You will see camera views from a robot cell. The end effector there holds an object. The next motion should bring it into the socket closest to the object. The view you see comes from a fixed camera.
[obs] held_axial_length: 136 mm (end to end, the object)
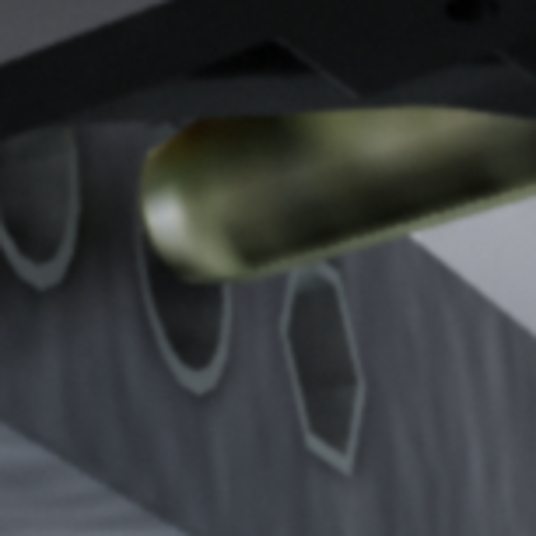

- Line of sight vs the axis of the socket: 70°
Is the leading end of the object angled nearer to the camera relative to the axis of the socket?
No
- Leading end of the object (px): (156, 220)
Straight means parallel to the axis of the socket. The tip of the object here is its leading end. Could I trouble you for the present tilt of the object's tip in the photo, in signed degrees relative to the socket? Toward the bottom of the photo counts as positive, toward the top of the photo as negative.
+7°
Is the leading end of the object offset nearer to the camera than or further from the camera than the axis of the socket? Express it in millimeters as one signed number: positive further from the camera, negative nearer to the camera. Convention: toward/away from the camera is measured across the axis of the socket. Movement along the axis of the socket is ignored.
-6.9
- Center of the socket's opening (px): (183, 258)
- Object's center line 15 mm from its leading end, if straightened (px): (370, 185)
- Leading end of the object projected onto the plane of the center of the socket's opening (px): (141, 223)
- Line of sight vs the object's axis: 66°
